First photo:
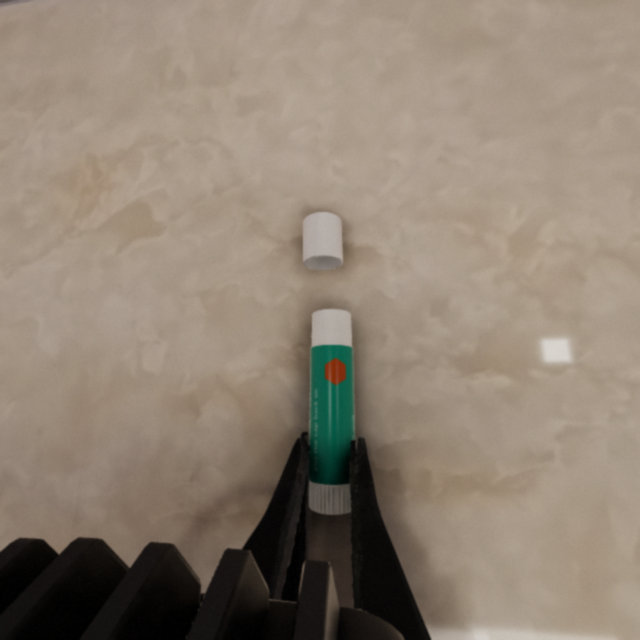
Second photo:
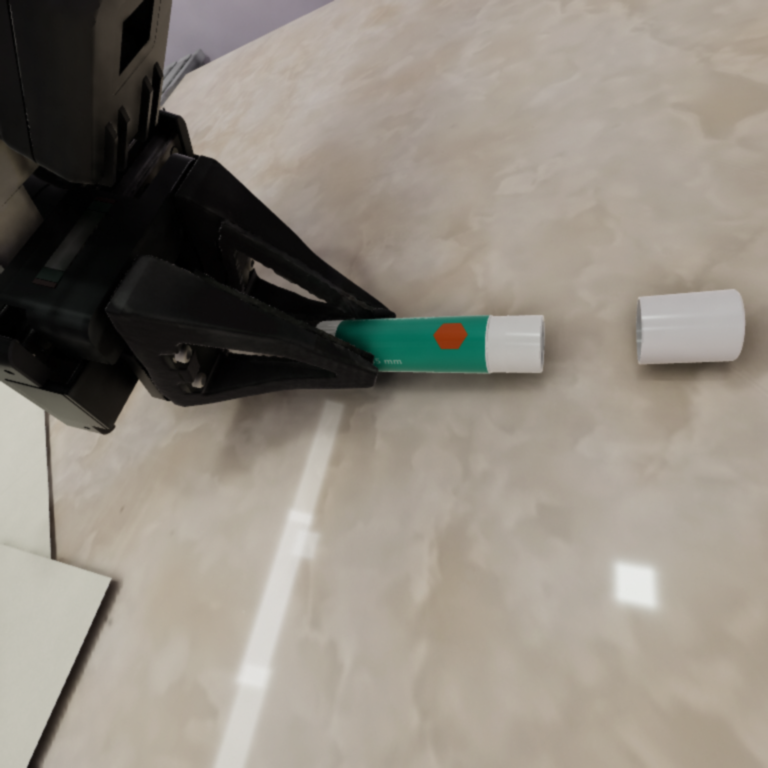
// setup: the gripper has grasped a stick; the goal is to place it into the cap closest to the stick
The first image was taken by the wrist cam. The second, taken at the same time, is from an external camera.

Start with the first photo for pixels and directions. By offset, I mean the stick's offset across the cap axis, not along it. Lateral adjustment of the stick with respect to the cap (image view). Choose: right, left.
Left
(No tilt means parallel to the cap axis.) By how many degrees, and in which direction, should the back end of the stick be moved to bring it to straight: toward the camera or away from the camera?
4°, away from the camera
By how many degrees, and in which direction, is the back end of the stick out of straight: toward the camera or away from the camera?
4°, toward the camera
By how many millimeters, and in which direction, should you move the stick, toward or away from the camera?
1.8 mm away from the camera
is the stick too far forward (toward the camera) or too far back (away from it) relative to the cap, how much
too far forward, 1.8 mm
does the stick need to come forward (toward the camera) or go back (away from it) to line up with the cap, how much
back, 1.8 mm
